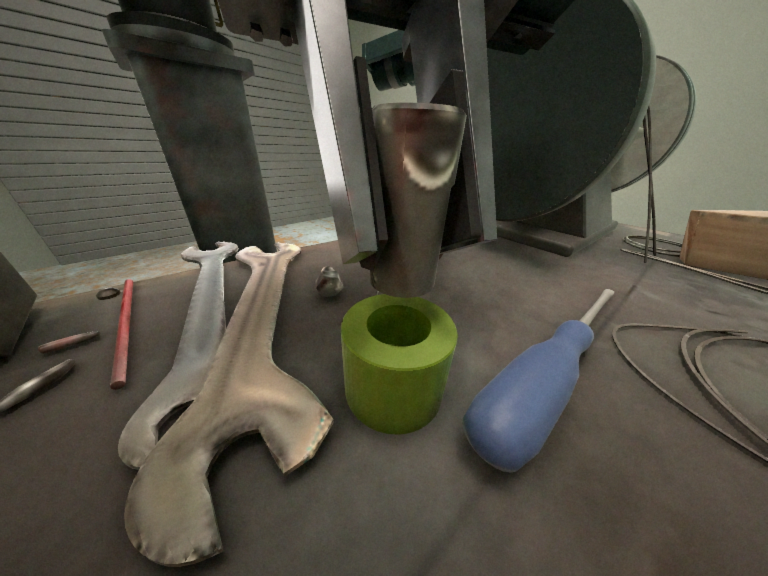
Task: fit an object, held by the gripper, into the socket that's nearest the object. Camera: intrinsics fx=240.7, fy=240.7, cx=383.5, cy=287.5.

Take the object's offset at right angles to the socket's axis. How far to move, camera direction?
3.8 mm toward the camera.
